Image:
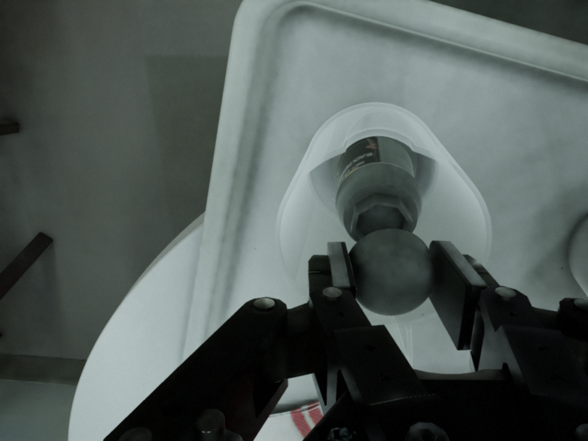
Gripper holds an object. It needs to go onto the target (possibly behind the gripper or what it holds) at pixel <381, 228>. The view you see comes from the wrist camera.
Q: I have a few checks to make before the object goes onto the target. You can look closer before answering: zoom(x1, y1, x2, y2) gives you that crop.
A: zoom(280, 190, 450, 360)
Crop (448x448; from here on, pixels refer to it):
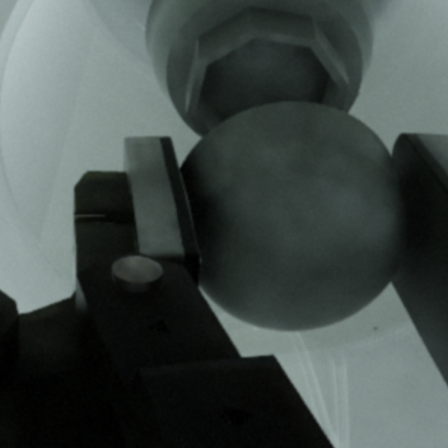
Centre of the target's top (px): [266, 101]
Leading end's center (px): [284, 203]
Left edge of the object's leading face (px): [171, 221]
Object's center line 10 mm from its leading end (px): [298, 243]
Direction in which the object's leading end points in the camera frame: [0.01, -0.42, 0.91]
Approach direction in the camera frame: [0.11, -0.48, 0.87]
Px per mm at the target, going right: 6.6
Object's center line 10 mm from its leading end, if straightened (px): [290, 246]
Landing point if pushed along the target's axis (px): [272, 110]
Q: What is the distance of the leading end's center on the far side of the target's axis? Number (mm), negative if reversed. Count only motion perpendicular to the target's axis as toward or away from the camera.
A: +2
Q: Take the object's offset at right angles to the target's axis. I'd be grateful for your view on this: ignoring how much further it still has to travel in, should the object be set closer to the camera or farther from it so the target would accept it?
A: closer
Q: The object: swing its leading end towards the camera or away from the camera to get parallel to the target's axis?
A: Towards
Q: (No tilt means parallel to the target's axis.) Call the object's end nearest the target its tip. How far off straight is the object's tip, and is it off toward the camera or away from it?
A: 2.5°, away from the camera
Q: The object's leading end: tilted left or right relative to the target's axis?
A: Left
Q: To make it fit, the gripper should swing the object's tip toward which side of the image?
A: Right
